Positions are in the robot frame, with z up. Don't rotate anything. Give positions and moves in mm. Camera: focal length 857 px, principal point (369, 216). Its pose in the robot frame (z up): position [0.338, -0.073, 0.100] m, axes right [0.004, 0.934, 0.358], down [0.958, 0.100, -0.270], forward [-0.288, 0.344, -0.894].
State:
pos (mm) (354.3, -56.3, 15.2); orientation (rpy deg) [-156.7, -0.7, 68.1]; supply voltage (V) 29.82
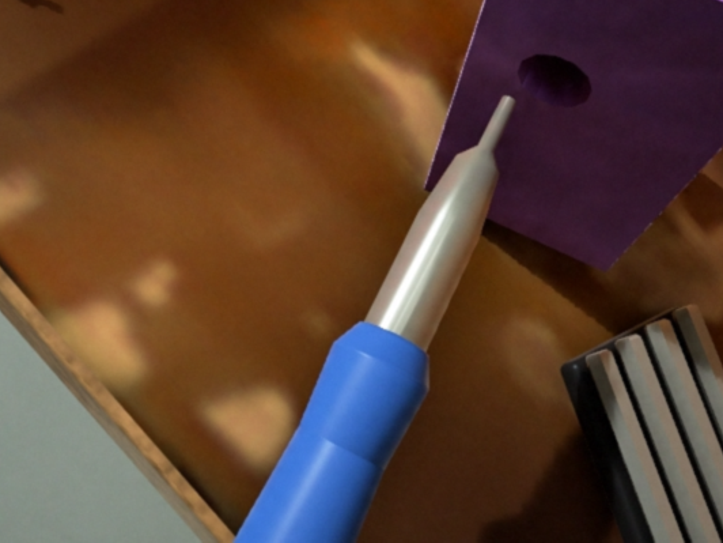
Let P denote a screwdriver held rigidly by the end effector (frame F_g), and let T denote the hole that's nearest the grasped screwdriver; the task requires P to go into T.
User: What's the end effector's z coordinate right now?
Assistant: 15.2
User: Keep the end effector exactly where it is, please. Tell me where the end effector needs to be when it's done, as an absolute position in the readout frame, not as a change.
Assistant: (354.3, -56.3, 15.2)
